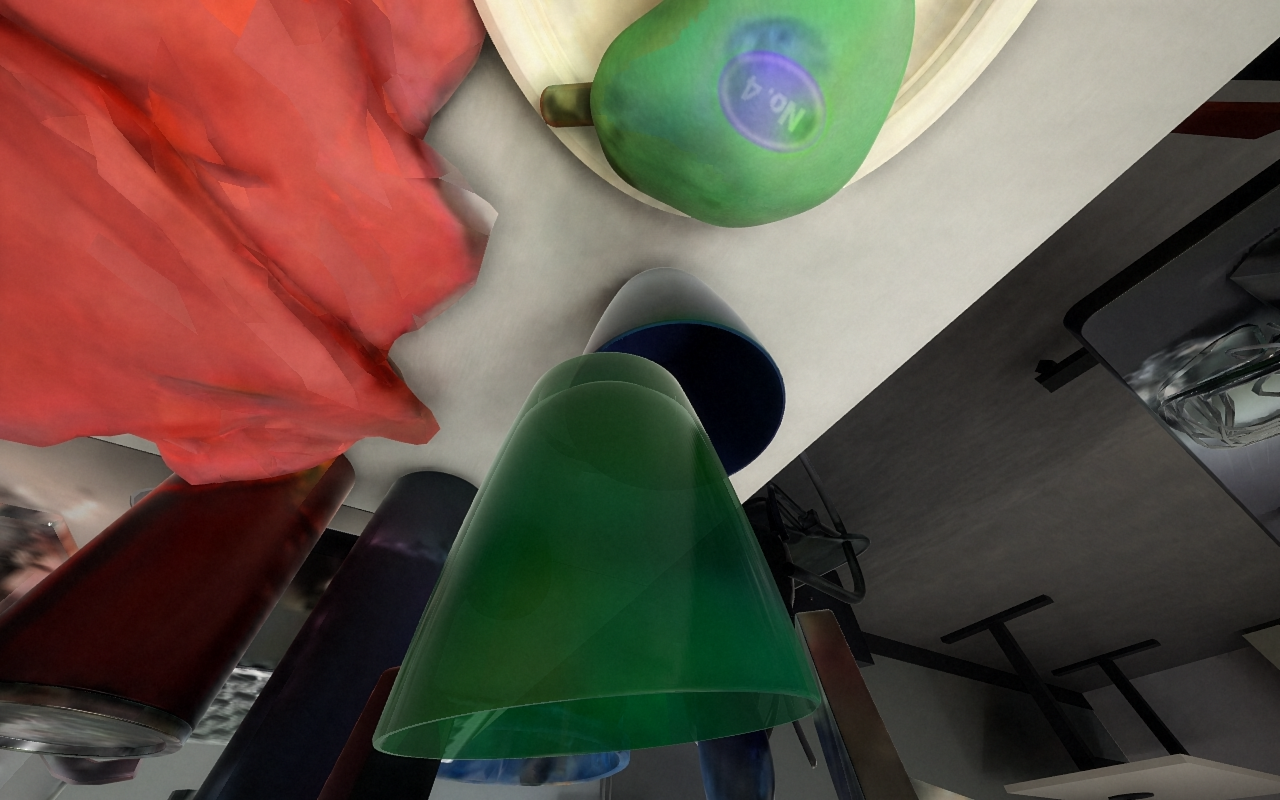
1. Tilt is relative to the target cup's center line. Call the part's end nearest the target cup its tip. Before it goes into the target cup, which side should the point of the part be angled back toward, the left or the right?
It should be angled back toward the right.
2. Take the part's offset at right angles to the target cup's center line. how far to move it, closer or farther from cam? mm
farther, 11 mm
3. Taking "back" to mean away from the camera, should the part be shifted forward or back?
back
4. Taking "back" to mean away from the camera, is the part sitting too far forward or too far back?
too far forward
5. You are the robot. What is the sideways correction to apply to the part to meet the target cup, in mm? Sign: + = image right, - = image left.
+23 mm
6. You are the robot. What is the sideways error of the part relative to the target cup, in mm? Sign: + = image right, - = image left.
-23 mm
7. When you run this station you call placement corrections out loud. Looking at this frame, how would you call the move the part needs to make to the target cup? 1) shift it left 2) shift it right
2
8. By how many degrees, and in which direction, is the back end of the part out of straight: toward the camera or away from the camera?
7.1°, away from the camera
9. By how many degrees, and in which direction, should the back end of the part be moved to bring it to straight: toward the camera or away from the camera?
7.1°, toward the camera
